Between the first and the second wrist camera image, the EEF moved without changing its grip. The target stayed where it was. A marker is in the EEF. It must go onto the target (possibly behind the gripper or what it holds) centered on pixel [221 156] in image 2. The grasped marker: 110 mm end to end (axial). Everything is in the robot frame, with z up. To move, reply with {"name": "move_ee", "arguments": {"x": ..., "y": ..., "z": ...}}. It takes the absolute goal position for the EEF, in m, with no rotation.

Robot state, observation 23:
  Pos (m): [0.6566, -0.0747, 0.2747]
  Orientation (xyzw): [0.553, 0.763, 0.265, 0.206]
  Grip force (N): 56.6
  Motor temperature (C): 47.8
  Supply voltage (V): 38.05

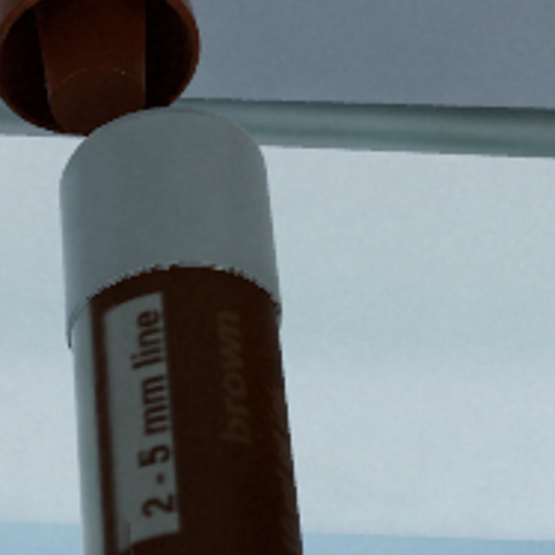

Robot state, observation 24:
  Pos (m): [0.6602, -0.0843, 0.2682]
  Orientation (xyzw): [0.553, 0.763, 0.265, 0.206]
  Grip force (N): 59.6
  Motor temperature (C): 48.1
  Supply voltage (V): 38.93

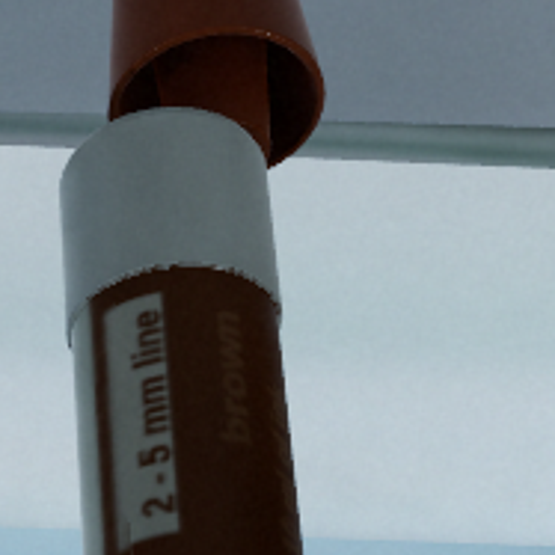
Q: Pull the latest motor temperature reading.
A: 48.1 C

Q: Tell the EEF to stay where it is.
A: {"name": "move_ee", "arguments": {"x": 0.6602, "y": -0.0843, "z": 0.2682}}

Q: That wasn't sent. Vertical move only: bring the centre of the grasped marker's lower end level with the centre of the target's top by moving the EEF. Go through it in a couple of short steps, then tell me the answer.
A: Now at [0.6602, -0.0843, 0.2682]
Move by [0.0000, 0.0000, -0.0010]
x: 0.6602 + 0.0000 = 0.6602
y: -0.0843 + 0.0000 = -0.0843
z: 0.2682 - 0.0010 = 0.2672
Final answer: {"name": "move_ee", "arguments": {"x": 0.6602, "y": -0.0843, "z": 0.2672}}
